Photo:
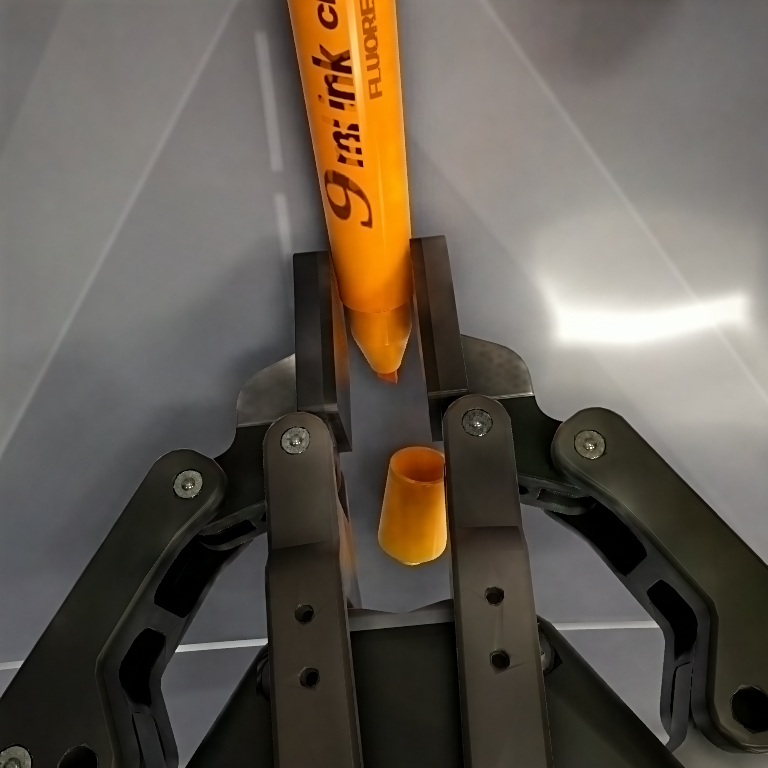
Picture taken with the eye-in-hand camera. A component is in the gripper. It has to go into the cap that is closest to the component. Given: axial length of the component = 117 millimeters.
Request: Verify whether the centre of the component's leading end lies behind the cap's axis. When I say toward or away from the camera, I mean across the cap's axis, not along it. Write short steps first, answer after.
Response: Leading end at (390, 380), cap at (421, 464)
Gap along the axis ≈ 19.5 mm
Pushed straight in, it lands at (383, 445)
Its miss has a component of 14.3 px away from the viewer
Scale that way ≈ 2.31 px/mm
Offset = 14.3 / 2.31 = 6.2 mm
So: yes

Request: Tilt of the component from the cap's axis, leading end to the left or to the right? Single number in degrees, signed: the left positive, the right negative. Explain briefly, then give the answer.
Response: Leading end at (390, 380)
50 mm back along its center line: (367, 190)
If it were straight, that would be at (409, 174)
The difference has a component of 38.0 px to the left
At about 4.9 px/mm, that's 38.0 / 4.9 = 7.8 mm
Its rear end leans asin(7.8 / 50) = 9° that way, so its leading end points to the right
So: -9

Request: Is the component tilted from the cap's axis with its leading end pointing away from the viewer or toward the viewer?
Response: away
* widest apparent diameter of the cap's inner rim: 55 px
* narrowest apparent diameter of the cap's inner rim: 32 px
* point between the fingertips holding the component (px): (374, 273)
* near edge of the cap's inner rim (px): (420, 481)
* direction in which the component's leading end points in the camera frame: [0.10, 0.75, 0.65]
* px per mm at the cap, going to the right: 4.0
